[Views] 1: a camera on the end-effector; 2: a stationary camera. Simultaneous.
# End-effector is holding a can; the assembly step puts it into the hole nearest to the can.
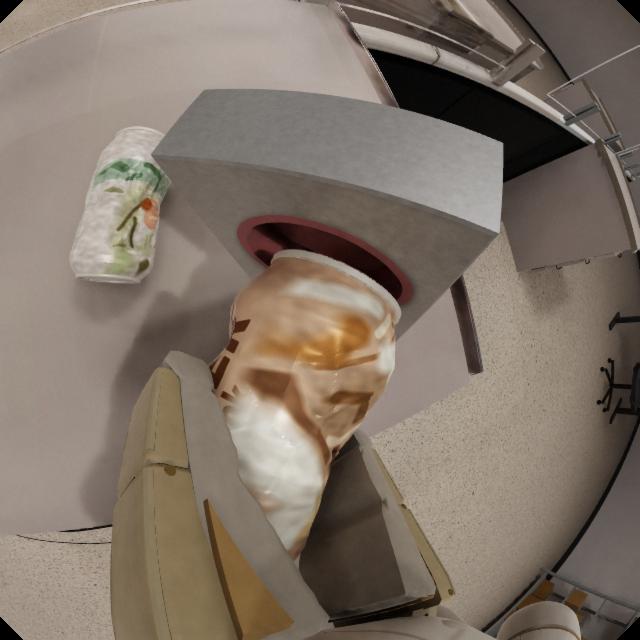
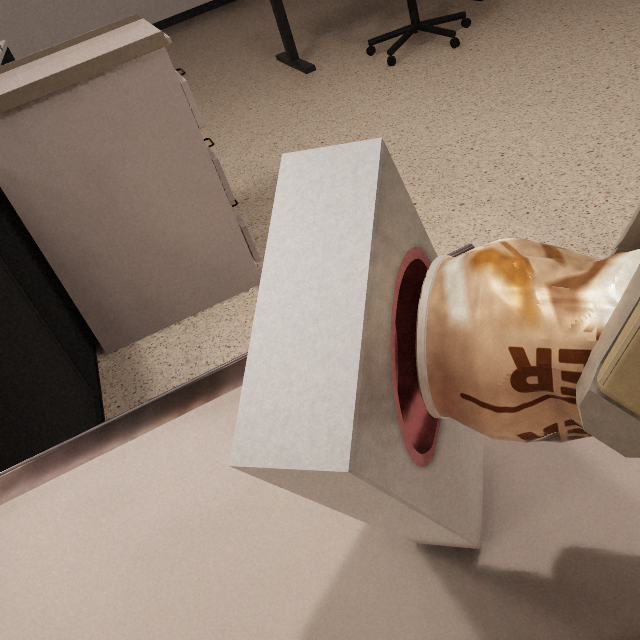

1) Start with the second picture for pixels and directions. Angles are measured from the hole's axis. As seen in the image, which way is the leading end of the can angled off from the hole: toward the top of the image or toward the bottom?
top

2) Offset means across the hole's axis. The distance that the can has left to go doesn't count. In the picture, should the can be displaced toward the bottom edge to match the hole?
Yes

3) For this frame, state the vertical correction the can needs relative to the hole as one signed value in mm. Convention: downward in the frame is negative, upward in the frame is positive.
-6.1 mm

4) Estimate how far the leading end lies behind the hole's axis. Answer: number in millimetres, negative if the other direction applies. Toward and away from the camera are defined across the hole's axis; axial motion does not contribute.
5.0

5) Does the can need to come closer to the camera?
Yes.

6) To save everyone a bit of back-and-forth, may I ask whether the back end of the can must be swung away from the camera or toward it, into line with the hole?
Away

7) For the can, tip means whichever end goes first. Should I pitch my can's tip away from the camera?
No.
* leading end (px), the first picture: x=336, y=288
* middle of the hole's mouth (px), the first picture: x=322, y=269
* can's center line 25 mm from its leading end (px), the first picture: x=308, y=345
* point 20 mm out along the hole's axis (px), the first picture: x=303, y=316
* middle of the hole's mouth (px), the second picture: x=422, y=355
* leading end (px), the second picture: x=440, y=336
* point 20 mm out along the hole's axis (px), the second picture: x=483, y=353
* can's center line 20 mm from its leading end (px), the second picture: x=500, y=338
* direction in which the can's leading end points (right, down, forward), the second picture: [-0.90, -0.02, 0.44]
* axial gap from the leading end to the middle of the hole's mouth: 5.0 mm
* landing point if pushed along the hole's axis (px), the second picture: x=425, y=337
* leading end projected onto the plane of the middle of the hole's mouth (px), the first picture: x=340, y=277

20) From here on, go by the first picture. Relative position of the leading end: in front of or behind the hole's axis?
behind
